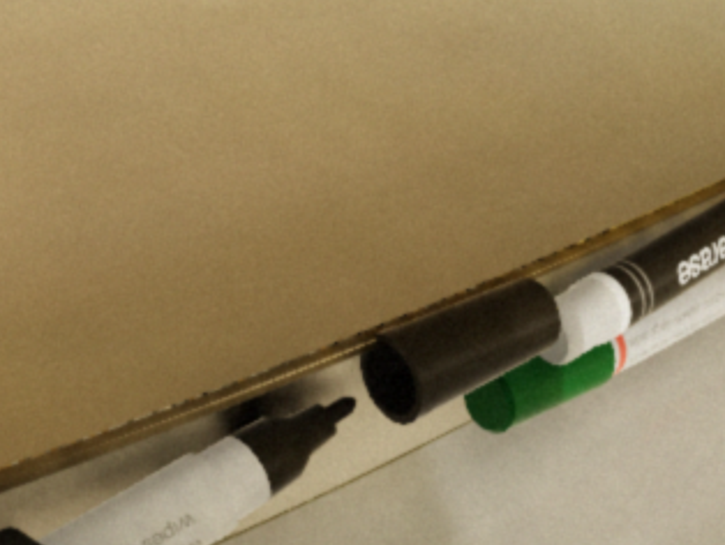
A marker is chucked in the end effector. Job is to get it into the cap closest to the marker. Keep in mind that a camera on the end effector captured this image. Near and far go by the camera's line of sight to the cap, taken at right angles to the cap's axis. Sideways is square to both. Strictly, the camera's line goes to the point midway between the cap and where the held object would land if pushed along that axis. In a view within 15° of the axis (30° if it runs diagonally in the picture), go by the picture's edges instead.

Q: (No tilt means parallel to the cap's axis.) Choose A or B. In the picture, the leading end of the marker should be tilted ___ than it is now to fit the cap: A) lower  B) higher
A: A
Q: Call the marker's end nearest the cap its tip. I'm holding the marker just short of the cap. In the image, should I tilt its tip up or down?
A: Down
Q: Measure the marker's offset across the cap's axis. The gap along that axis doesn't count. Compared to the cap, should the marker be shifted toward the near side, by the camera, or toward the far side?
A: Toward the near side, 12.7 mm.
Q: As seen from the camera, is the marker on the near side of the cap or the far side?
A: far
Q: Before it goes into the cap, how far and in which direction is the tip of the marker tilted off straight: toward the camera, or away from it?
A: 2° away from the camera
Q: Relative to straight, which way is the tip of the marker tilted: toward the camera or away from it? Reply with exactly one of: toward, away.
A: away
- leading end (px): x=353, y=400
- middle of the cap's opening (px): x=389, y=379
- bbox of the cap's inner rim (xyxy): [365, 342, 415, 416]
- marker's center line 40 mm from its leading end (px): x=187, y=506
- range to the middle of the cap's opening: 16.4 cm
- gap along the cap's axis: 1.3 mm
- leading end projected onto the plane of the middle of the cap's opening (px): x=359, y=398
